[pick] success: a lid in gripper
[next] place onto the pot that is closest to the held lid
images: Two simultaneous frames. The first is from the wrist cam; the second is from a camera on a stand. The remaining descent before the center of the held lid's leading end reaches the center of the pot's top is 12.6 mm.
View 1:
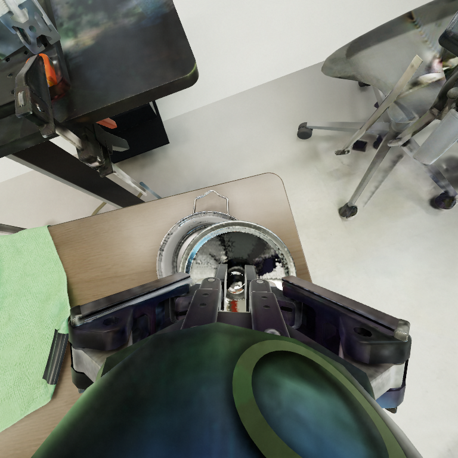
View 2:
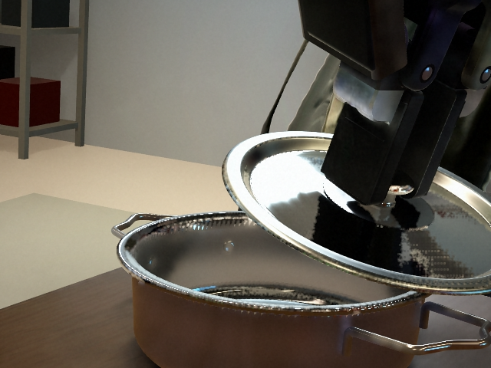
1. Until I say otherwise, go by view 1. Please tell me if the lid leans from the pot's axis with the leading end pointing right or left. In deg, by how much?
Right, 1°
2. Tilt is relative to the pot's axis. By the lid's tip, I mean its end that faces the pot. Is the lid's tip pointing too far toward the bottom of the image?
No
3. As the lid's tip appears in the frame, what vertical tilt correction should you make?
Tip tilted down
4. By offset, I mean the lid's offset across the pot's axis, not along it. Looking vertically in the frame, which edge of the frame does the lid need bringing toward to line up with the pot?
The top edge
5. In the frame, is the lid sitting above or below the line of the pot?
Below
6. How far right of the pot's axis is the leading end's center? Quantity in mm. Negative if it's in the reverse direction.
+27.4
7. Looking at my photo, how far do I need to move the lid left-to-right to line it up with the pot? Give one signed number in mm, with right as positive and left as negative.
-27.4 mm
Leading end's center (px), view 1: (236, 278)
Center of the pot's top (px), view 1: (207, 262)
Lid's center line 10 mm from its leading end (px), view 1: (235, 282)
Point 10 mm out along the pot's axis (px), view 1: (205, 262)
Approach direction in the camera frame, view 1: [0.08, 0.17, 0.98]
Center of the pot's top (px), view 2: (280, 252)
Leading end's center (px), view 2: (374, 210)
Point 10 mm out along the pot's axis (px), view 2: (282, 220)
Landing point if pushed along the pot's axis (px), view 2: (371, 248)
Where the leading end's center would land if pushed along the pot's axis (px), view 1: (237, 277)
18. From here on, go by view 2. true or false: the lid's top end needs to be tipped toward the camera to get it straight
false
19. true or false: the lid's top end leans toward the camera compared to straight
true
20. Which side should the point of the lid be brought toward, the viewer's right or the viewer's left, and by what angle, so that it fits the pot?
The viewer's right, 12°
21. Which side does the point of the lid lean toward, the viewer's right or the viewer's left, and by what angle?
The viewer's left, 12°
